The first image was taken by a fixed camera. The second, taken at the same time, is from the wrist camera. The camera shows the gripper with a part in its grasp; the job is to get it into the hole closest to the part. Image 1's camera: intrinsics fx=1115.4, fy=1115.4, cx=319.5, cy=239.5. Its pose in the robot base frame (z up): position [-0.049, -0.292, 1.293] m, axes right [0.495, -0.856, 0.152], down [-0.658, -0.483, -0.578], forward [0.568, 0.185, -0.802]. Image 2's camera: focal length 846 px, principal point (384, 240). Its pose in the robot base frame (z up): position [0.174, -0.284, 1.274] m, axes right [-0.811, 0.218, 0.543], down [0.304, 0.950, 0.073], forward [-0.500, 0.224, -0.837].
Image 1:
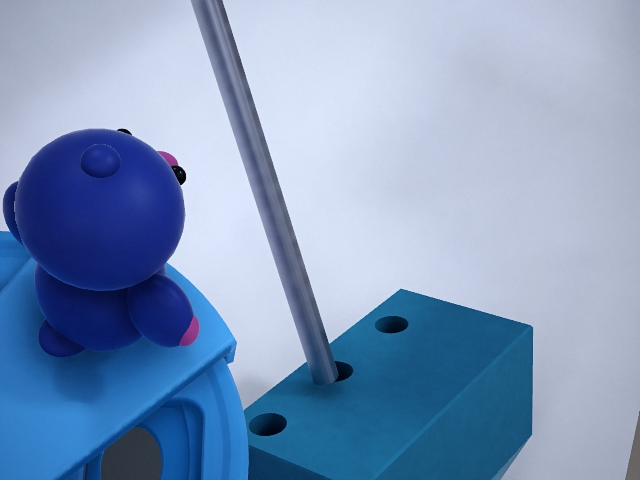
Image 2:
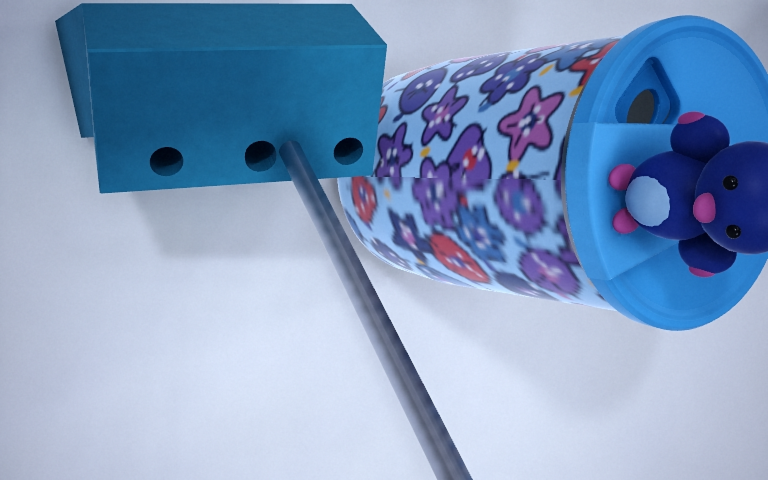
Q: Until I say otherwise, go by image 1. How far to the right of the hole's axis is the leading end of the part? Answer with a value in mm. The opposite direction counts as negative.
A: -1.9
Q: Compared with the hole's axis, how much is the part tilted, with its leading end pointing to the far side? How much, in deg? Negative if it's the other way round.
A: -1
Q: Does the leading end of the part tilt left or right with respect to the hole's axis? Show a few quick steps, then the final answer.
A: Leading end at (326, 378)
50 mm back along its center line: (271, 181)
If it were straight, that would be at (308, 177)
The difference has a component of 37.0 px left
At about 4.8 px/mm, that's 37.0 / 4.8 = 7.7 mm
Its tail end leans asin(7.7 / 50) = 9° that way, so its leading end points right
So: Right
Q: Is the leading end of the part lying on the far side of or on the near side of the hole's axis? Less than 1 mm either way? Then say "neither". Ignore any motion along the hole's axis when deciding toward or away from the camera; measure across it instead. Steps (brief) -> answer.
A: Image 1: leading end at (326, 378), hole at (333, 371)
Image 2: leading end at (289, 149), hole at (260, 156)
Let g be the gap along the axis, d the offset away from image 1's camera, and s the offset to the right in image 1
s ≈ -1.9 mm
In image 1 it looks -1.5 mm out along the axis: 0.84 g + 0.54 d = -1.5
In image 2 it looks 7.8 mm across the axis (right is positive): -0.95 d - 0.3 s = 7.8
Solving: g = 3.1 mm, d = -7.6 mm
So: Near side
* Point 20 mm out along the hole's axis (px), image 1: (327, 297)
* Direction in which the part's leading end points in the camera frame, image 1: [0.23, 0.88, 0.42]
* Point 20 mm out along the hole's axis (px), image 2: (277, 194)
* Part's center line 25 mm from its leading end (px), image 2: (320, 207)
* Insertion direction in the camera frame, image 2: [-0.32, -0.55, 0.77]
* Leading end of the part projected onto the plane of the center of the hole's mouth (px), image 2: (287, 143)
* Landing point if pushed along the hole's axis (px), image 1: (327, 389)
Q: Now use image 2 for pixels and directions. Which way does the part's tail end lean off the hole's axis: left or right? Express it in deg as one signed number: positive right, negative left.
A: +1
